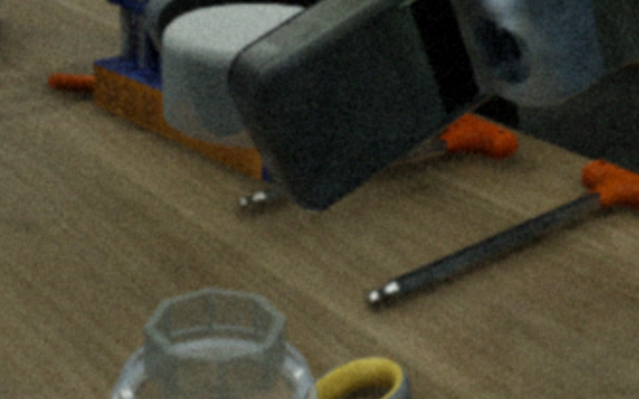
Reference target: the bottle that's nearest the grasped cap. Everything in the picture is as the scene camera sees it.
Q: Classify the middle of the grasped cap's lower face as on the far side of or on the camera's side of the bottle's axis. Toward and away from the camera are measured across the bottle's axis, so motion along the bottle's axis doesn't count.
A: Camera's side

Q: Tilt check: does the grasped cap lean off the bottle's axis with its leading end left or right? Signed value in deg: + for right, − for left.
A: 0

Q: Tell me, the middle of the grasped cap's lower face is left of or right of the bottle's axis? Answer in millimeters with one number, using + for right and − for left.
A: 5.8

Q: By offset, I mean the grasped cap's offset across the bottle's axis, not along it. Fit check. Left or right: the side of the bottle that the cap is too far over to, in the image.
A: Right

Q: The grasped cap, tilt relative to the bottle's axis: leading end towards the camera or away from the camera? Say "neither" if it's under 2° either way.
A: neither

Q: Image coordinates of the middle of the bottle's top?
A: [215, 322]

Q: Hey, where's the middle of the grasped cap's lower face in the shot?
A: [261, 111]

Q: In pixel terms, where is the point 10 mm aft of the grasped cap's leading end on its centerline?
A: [262, 37]

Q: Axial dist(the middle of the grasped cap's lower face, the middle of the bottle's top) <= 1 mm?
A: No

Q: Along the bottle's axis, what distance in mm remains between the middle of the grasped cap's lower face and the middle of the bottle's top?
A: 32.6 mm

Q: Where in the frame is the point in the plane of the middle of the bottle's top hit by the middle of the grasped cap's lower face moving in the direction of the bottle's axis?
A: [256, 325]
